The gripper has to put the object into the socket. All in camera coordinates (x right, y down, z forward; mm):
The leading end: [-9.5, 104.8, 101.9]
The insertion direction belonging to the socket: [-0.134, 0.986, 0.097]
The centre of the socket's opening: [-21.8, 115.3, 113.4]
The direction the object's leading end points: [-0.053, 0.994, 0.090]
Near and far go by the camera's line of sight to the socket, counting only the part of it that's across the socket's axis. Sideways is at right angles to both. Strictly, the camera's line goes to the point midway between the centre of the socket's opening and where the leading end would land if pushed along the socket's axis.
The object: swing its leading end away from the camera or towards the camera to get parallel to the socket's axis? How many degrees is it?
0°

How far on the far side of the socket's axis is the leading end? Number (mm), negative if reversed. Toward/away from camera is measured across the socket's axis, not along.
-10.4

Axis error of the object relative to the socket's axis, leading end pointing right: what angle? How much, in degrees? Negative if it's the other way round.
5

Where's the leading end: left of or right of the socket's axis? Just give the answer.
Right
